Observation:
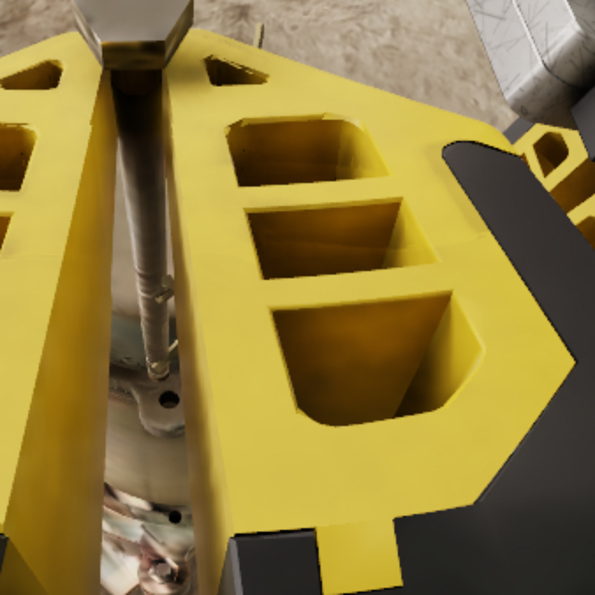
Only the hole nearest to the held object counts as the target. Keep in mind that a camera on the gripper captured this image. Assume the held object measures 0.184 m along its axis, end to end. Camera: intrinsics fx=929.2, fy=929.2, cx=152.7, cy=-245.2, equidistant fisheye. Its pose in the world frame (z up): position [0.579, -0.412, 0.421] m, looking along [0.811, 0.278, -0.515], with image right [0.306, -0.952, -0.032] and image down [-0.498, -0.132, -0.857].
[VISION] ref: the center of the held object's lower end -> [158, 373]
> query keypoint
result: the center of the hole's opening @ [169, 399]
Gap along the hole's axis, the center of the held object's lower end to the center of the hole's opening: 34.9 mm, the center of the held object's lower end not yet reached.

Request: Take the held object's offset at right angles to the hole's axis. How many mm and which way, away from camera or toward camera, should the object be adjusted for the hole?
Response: 4.3 mm away from the camera.

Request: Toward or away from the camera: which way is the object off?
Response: Toward the camera

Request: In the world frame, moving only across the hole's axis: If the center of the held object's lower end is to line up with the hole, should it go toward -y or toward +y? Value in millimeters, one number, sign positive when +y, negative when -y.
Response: -0.6

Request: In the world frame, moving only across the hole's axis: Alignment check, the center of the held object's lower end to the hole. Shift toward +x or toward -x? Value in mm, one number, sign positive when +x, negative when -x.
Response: 4.8

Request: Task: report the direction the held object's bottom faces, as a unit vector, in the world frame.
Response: [0.17, 0.07, -0.98]

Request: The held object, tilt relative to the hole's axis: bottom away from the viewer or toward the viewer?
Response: Away

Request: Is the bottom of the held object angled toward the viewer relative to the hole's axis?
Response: No

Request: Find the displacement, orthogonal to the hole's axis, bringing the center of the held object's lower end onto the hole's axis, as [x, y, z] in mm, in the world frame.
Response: [4.8, -0.6, 0.0]
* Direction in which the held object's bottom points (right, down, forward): [0.02, 0.75, 0.67]
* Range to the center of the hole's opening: 29.0 cm
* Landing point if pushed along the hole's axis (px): [162, 413]
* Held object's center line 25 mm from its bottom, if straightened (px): [156, 337]
